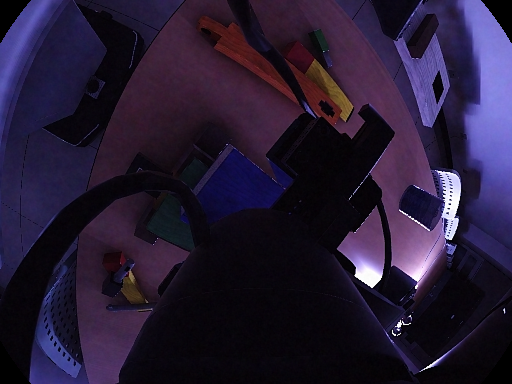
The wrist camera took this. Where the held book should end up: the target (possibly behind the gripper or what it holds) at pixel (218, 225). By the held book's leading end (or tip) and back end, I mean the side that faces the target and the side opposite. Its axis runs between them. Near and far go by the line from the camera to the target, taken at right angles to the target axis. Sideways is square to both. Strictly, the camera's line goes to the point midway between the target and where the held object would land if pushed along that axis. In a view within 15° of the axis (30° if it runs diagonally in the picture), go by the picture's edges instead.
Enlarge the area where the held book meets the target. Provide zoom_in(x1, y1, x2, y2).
zoom_in(140, 90, 420, 370)
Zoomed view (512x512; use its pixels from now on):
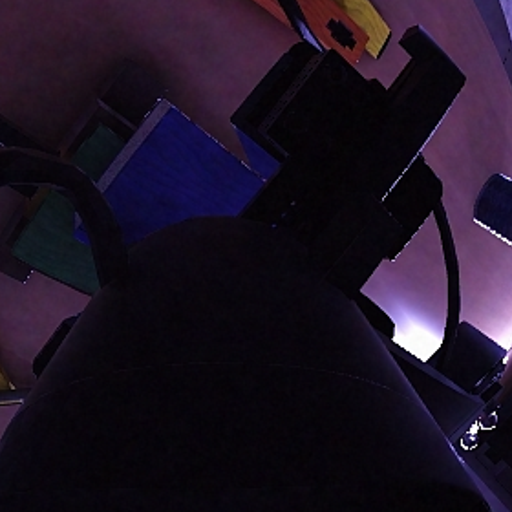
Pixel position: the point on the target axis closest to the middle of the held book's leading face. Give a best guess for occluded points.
(149, 261)
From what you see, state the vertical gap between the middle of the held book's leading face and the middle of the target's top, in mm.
12.3
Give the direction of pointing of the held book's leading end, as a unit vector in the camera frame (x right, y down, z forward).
[-0.32, -0.41, 0.86]
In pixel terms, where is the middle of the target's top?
(144, 248)
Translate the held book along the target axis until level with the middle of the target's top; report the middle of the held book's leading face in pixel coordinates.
(195, 205)
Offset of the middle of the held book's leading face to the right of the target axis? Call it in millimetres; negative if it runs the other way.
33.1
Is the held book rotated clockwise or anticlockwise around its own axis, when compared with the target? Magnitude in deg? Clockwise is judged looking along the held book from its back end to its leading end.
0 deg
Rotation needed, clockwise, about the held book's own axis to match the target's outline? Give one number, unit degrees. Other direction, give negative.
0
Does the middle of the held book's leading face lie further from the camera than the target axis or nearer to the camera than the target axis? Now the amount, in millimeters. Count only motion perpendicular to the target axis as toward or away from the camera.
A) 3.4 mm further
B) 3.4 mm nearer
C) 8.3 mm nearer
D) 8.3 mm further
C
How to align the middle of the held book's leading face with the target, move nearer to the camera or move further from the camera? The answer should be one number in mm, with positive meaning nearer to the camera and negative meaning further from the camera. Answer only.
-8.3
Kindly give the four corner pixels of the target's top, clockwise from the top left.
(99, 123), (261, 237), (177, 330), (9, 254)
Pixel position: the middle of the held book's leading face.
(203, 217)
